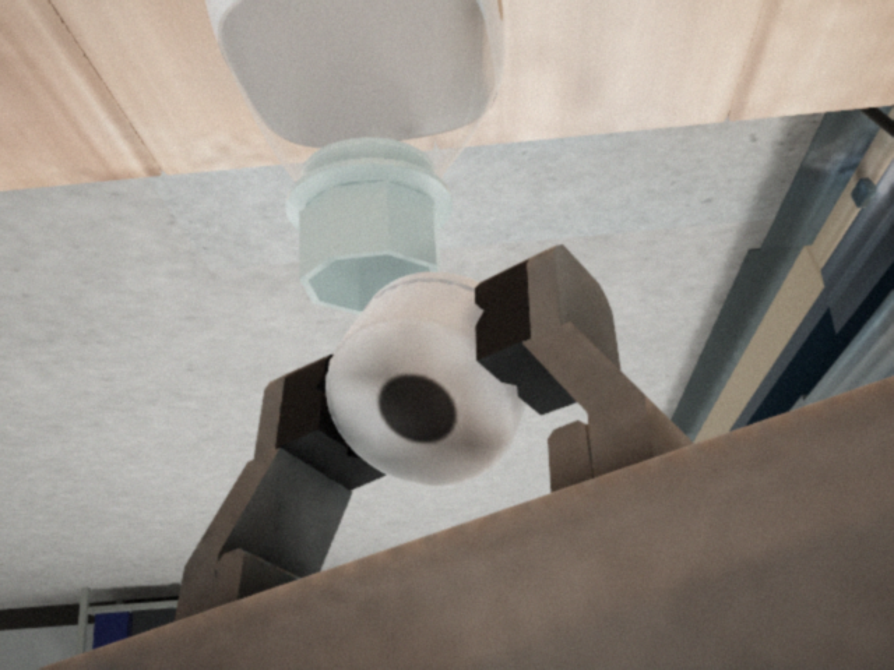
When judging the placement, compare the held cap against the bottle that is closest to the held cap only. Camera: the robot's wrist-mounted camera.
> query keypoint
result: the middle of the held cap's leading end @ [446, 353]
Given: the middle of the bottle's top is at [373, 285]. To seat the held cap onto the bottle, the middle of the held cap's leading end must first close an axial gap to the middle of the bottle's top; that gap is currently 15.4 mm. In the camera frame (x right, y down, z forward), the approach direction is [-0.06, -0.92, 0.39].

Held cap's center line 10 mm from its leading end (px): [430, 384]
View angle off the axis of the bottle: 63.7 degrees
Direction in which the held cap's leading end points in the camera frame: [0.26, -0.48, 0.84]
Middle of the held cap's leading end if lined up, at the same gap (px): [375, 364]
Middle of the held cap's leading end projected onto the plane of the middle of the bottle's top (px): [440, 273]
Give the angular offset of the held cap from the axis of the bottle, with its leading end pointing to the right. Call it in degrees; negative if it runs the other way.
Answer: 18.5
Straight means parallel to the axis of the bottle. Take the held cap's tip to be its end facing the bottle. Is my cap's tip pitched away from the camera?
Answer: Yes.
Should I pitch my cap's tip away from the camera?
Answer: No.
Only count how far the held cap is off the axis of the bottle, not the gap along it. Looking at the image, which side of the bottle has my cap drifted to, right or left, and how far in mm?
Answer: Right, 12.2 mm
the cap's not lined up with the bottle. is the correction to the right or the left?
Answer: to the left
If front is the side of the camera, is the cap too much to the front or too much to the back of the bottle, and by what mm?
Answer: Too much to the front, 3.2 mm.
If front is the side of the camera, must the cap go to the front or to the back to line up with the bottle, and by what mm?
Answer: To the back, 3.2 mm.
